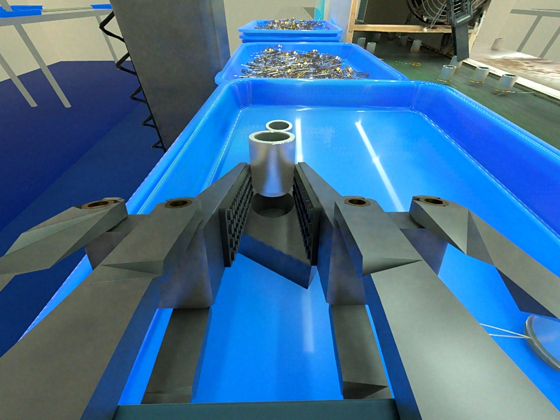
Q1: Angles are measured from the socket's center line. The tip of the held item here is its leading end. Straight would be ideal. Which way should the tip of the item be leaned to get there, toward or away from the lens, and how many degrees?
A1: Away from the lens, 10°

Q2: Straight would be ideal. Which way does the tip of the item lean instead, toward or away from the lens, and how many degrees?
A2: Toward the lens, 10°

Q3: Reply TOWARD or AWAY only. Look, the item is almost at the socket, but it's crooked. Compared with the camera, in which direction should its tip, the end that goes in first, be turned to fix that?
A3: AWAY
